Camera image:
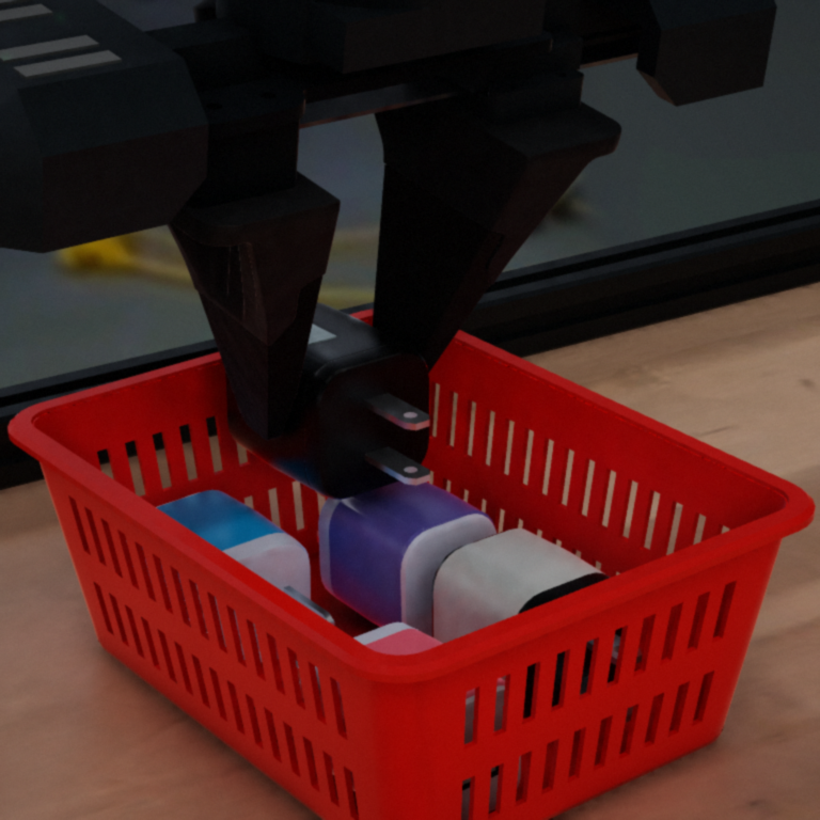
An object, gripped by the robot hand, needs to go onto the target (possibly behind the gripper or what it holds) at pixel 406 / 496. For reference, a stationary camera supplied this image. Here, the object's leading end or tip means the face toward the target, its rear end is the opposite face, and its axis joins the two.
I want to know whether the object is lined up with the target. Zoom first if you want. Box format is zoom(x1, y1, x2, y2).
zoom(190, 180, 670, 660)
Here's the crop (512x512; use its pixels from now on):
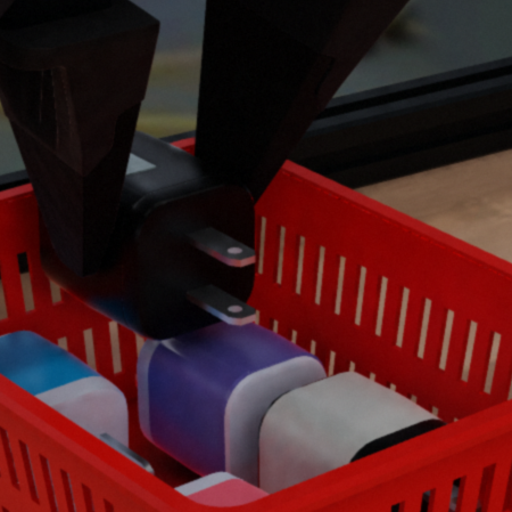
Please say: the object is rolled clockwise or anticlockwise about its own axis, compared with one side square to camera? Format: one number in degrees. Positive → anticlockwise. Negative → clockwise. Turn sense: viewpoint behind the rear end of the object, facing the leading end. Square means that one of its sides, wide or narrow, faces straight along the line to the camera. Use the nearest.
35
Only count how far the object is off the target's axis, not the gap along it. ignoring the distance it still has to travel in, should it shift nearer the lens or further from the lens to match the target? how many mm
nearer the lens, 11 mm
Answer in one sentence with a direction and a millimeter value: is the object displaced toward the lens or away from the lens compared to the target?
It is displaced 11 mm away from the lens.
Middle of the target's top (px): [230, 337]
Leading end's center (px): [146, 303]
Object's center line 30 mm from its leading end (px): [143, 171]
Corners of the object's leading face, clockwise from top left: [50, 288], [142, 260], [245, 319], [150, 350]
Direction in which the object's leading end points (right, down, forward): [0.00, 0.91, 0.41]
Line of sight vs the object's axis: 65 degrees
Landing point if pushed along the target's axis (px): [147, 317]
